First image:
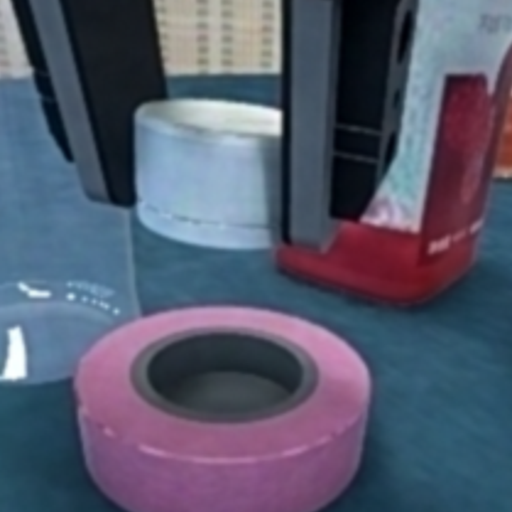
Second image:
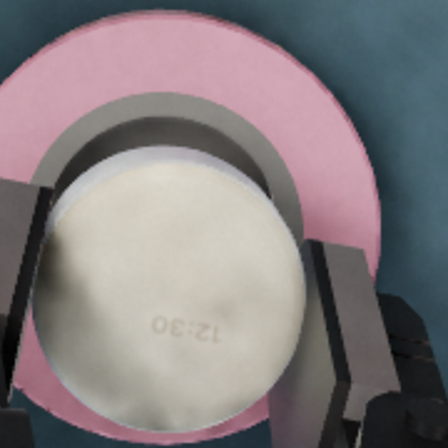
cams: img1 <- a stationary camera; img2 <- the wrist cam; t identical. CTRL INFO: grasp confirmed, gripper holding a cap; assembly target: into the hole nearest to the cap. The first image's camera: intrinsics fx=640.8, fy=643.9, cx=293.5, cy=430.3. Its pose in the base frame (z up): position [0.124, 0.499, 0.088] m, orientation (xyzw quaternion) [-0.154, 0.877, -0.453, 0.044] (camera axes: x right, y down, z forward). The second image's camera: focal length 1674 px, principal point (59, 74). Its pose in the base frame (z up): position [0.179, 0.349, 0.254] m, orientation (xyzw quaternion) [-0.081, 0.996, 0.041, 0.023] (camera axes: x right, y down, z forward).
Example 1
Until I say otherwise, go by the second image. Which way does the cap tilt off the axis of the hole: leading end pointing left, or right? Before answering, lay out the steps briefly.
Leading end at (162, 272)
10 mm back along its center line: (166, 286)
If it were straight, that would be at (163, 288)
The difference has a component of 3.7 px right
At about 8.51 px/mm, that's 3.7 / 8.51 = 0.4 mm
Its back end leans asin(0.4 / 10) = 2° that way, so its leading end points left
So: Left

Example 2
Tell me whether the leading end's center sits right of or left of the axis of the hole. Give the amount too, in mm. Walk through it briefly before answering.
Leading end at (162, 272), hole at (161, 232)
Gap along the axis ≈ 31.4 mm
Pushed straight in, it lands at (160, 228)
Its miss has a component of 1.0 px left
Scale that way ≈ 7.04 px/mm
Offset = 1.0 / 7.04 = 0.1 mm
So: Left, 0.1 mm
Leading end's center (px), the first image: (225, 220)
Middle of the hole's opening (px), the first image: (225, 369)
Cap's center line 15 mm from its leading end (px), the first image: (230, 132)
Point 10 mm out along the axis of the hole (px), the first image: (225, 326)
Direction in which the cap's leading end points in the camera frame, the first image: [-0.11, 0.82, 0.56]
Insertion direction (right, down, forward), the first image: [-0.06, 0.81, 0.59]
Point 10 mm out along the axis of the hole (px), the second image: (162, 244)
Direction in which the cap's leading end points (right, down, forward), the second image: [0.01, -0.05, 1.00]
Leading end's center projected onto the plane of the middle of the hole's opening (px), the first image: (225, 368)
